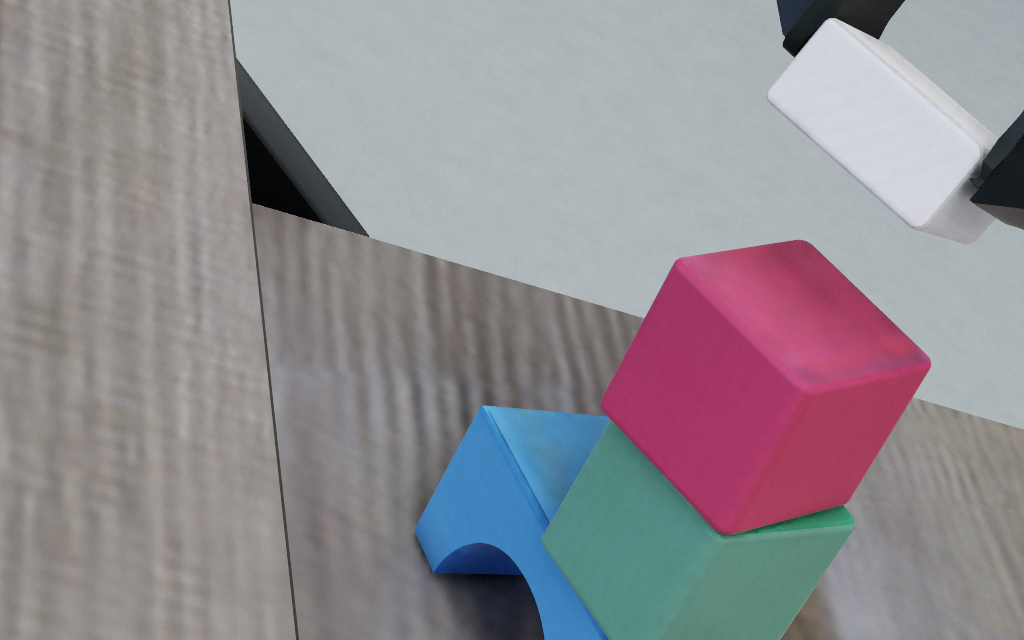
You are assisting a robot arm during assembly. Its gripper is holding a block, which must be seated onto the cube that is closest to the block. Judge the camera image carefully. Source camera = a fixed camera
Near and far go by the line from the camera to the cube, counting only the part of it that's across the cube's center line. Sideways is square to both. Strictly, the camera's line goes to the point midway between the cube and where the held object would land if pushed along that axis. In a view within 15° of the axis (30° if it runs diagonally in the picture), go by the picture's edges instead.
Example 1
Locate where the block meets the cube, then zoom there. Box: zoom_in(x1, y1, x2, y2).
zoom_in(534, 0, 1024, 490)
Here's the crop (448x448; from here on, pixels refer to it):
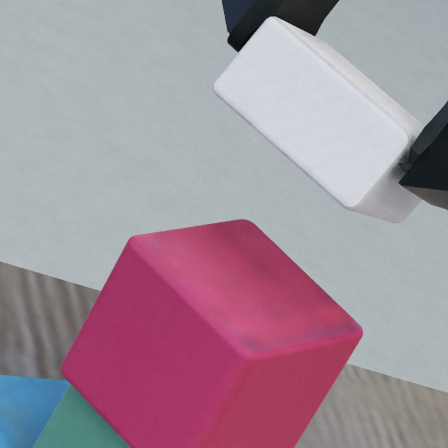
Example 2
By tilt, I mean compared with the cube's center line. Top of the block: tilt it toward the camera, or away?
Toward
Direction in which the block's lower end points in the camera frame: [-0.61, 0.76, 0.23]
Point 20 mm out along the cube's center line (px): (311, 183)
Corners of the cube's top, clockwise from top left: (129, 231), (251, 213), (370, 331), (251, 356)
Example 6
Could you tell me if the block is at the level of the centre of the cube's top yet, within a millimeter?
No
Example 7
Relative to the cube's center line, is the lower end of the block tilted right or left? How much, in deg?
Left, 9°
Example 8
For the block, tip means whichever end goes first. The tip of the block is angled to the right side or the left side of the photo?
It is angled to the left side.
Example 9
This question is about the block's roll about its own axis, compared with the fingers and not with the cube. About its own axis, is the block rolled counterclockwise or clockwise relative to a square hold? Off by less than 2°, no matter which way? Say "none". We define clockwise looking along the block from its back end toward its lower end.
none
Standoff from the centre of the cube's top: 18.0 mm
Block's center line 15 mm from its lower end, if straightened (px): (349, 84)
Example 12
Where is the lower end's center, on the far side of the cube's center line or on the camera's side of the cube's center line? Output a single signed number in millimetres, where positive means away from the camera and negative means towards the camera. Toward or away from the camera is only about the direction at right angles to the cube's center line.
10.3
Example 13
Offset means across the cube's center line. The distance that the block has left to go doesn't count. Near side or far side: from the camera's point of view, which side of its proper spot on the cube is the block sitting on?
Far side
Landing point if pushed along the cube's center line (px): (252, 247)
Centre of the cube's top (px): (251, 281)
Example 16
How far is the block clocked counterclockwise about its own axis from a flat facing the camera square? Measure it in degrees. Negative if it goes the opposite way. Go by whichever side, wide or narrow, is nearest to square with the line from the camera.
-16
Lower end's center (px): (304, 160)
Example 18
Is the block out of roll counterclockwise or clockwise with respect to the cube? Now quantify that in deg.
Counterclockwise, 10°
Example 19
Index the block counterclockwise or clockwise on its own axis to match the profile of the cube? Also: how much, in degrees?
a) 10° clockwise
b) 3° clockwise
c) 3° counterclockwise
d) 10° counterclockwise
a
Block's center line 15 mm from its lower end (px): (366, 86)
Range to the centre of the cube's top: 40.3 cm
